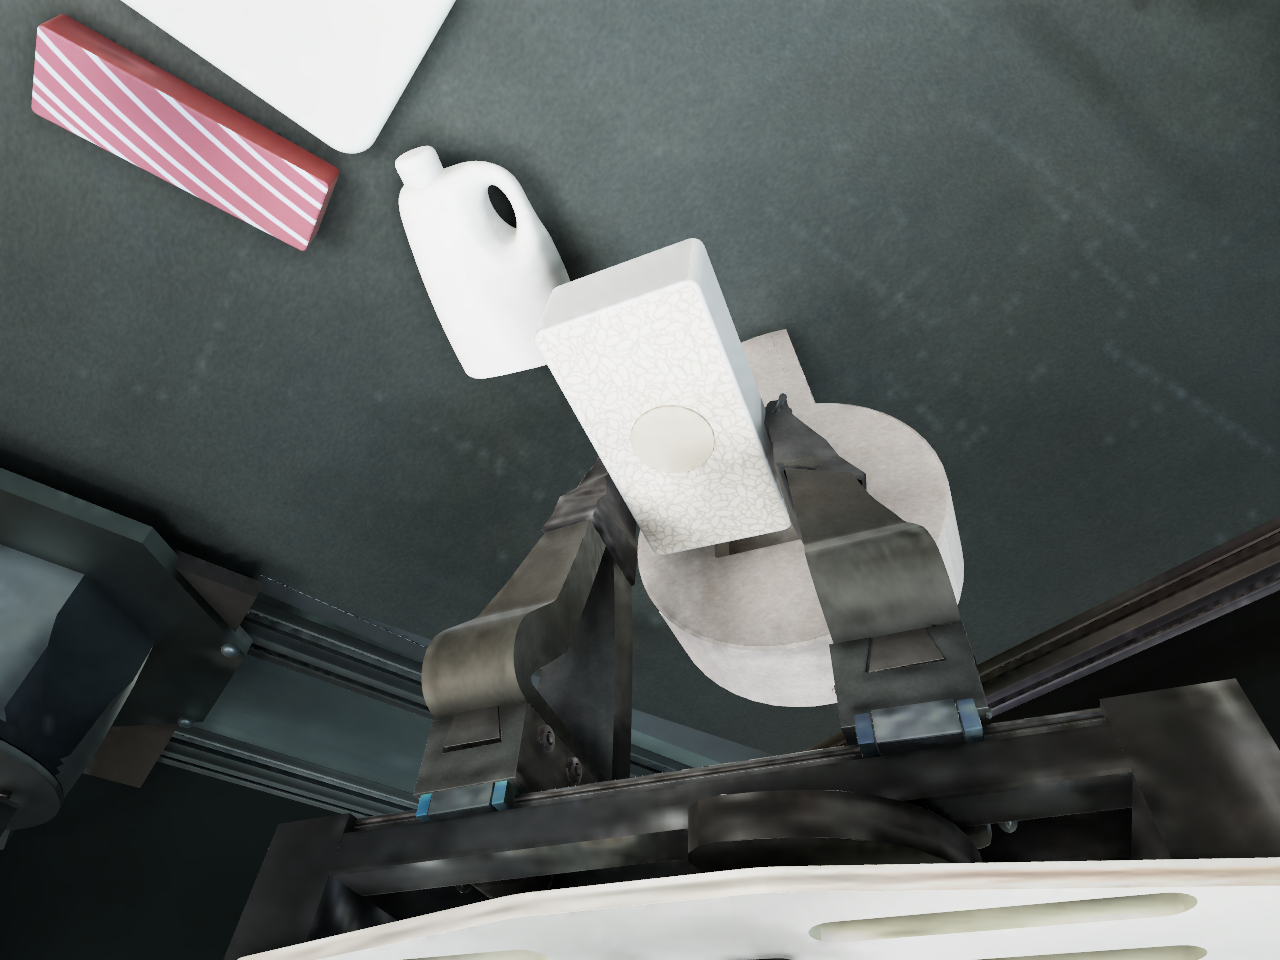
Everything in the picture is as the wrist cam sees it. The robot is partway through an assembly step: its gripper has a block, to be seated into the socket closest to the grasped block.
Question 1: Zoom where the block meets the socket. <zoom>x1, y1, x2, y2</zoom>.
<zoom>510, 130, 1080, 700</zoom>
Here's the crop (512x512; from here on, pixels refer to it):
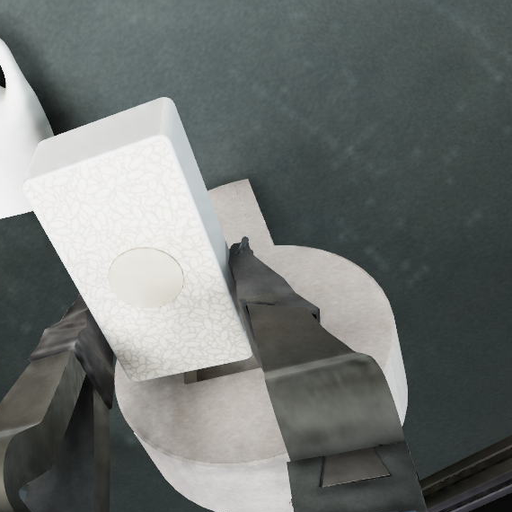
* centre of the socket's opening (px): (244, 342)
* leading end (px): (191, 346)
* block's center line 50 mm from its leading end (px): (128, 207)
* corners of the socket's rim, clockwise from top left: (182, 330), (303, 300), (314, 355), (183, 384)
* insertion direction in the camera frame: [0.39, 0.66, 0.64]
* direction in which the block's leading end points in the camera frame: [0.38, 0.72, 0.58]
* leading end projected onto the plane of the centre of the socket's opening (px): (204, 371)
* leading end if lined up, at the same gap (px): (233, 316)

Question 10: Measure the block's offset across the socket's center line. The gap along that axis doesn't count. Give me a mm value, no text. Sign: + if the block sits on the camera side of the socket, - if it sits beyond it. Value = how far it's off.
4.2

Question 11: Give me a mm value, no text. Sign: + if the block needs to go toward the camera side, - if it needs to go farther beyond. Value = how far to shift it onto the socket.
-4.2

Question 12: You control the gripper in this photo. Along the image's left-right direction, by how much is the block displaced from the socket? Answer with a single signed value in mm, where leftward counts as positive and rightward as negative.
+14.5 mm

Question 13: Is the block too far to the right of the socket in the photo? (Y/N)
N

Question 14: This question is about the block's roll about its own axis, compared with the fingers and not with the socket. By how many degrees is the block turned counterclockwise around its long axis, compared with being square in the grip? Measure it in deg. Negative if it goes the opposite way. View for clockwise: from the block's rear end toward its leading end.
-2.4

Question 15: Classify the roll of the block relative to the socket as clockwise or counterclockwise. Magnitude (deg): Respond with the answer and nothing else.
clockwise, 1.4°

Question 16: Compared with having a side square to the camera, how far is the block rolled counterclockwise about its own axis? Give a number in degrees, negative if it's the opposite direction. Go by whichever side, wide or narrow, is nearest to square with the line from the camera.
-17.6

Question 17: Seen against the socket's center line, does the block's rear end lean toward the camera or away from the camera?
away
